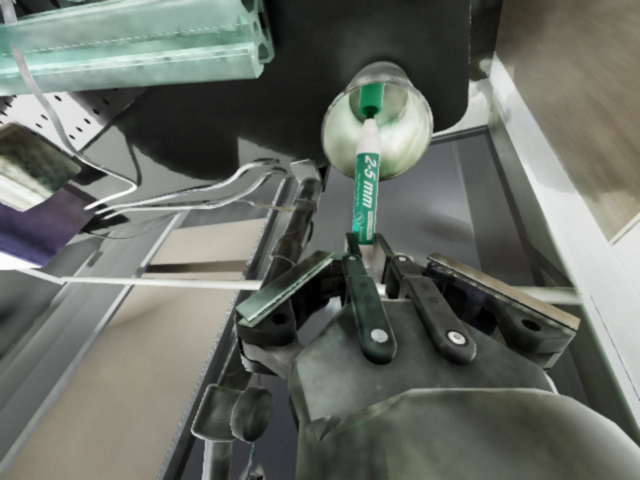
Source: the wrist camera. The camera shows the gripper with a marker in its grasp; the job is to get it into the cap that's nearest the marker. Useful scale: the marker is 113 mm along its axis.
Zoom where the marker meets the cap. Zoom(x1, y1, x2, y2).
zoom(320, 80, 420, 180)
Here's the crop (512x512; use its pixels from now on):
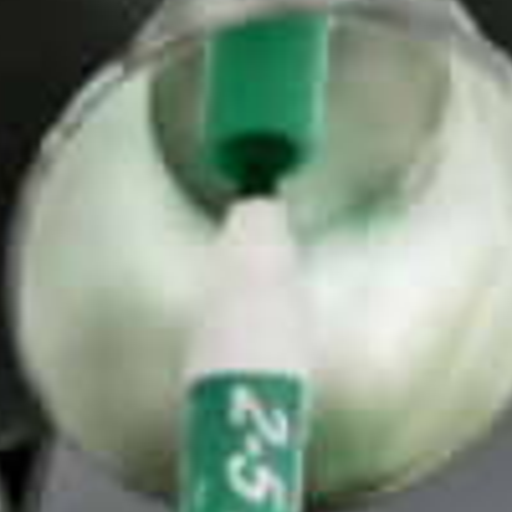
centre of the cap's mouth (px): [256, 156]
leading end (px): [254, 159]
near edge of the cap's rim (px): [258, 130]
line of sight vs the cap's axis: 59.9°
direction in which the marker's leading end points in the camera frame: [0.04, -0.99, -0.12]
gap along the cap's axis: 2.7 mm
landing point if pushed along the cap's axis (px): [256, 140]
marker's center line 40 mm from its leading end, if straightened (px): [236, 445]
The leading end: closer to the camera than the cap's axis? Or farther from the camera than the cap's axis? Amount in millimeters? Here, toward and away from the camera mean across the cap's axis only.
closer, 4.0 mm
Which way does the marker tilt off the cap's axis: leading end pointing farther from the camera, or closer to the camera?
closer
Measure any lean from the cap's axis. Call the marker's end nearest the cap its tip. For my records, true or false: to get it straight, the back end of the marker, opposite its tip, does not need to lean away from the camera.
True
